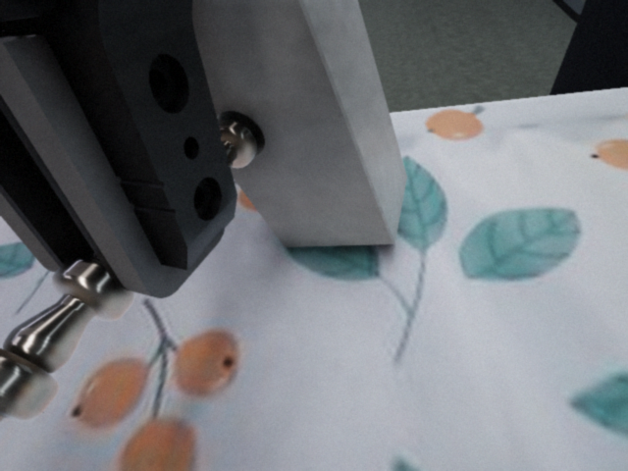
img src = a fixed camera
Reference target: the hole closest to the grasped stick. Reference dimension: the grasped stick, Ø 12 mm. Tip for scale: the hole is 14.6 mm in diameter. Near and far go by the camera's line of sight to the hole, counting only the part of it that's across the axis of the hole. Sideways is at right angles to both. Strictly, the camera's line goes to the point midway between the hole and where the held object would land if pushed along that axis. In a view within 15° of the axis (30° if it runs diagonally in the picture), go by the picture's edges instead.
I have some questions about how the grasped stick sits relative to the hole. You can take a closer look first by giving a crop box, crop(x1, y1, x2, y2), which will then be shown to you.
crop(190, 90, 290, 190)
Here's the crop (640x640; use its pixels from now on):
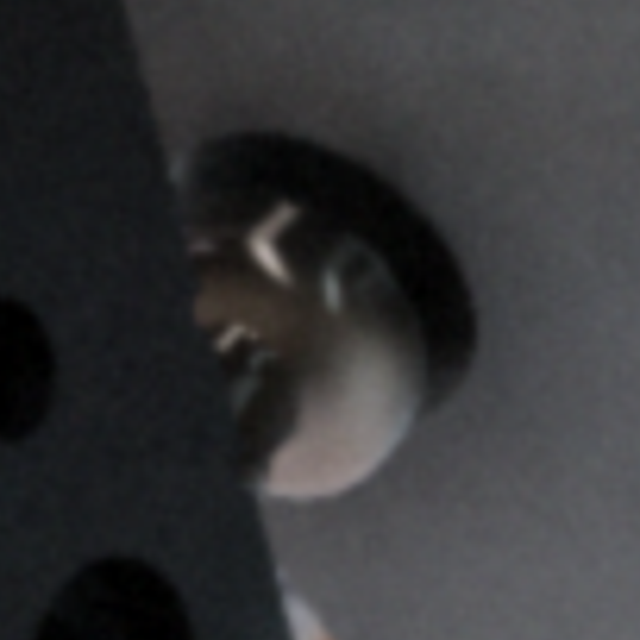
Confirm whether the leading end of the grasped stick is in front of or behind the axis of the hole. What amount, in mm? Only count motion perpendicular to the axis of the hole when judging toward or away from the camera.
In front, 2 mm
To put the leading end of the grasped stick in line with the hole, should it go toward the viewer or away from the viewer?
Away
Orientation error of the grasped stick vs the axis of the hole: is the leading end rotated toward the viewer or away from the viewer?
Away
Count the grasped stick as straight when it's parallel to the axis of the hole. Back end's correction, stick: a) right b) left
a
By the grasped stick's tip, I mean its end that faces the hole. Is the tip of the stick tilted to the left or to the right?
The tip is tilted to the right.
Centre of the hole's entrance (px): (316, 286)
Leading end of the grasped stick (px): (306, 312)
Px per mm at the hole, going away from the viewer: 16.3
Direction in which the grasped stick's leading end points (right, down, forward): [0.32, -0.68, 0.66]
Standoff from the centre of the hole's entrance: 4 mm
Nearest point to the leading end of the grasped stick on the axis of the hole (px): (278, 341)
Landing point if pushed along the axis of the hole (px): (344, 256)
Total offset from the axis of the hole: 2 mm
